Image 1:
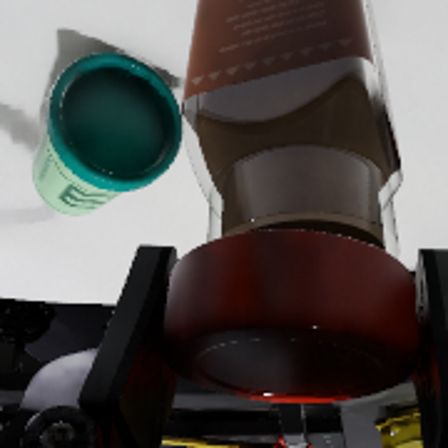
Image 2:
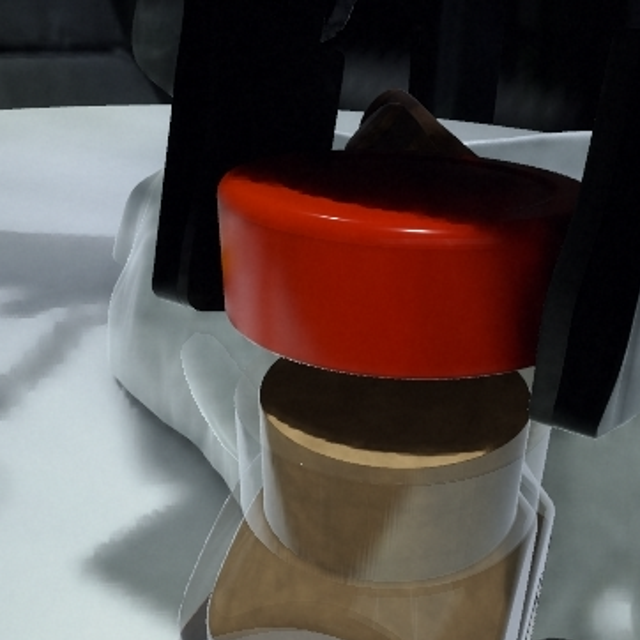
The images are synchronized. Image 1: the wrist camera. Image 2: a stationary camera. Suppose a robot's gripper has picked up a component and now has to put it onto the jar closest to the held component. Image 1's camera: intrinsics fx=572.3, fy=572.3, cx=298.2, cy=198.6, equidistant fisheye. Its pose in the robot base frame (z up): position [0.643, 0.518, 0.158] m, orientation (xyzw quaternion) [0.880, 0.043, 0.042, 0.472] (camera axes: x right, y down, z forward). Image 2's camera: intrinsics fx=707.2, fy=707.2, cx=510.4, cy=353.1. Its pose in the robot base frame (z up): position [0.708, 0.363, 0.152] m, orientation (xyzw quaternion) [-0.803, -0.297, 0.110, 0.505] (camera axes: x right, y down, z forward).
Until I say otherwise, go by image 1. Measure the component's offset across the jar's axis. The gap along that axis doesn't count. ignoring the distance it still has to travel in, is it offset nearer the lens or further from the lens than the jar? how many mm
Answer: nearer the lens, 5.6 mm
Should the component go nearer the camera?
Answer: No
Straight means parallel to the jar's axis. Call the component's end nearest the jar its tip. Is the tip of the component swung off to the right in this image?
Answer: Yes.
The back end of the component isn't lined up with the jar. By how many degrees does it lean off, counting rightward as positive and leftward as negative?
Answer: -4°
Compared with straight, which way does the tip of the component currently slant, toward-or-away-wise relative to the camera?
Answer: Away from the camera
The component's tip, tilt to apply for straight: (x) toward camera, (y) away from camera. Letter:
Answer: x
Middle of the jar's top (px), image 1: (302, 263)
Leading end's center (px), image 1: (292, 293)
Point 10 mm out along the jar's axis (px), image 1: (304, 310)
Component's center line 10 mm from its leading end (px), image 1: (289, 344)
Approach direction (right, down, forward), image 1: [-0.03, -0.83, 0.55]
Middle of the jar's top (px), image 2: (399, 386)
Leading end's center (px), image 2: (416, 301)
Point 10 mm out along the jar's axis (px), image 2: (404, 312)
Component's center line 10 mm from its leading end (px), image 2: (418, 223)
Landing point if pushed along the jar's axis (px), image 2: (412, 363)
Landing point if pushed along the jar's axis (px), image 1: (290, 250)
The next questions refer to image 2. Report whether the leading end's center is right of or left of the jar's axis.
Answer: Right
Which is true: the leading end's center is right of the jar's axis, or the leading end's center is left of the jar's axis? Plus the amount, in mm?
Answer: 1.4 mm right
